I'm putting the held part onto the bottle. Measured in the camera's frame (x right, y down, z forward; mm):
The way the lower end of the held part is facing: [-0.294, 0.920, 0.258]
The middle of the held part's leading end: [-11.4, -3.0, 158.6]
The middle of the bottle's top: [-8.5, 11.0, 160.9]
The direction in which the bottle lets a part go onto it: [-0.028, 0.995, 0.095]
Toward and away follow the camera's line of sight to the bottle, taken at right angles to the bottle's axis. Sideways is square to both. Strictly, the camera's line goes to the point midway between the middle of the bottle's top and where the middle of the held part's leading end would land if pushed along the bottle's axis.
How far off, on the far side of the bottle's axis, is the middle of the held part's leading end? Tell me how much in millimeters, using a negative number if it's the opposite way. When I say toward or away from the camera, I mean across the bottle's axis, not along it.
-0.8
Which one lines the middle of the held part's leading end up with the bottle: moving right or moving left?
right
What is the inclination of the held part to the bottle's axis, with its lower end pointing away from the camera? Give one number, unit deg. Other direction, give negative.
11.0
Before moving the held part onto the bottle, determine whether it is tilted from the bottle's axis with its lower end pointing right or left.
left
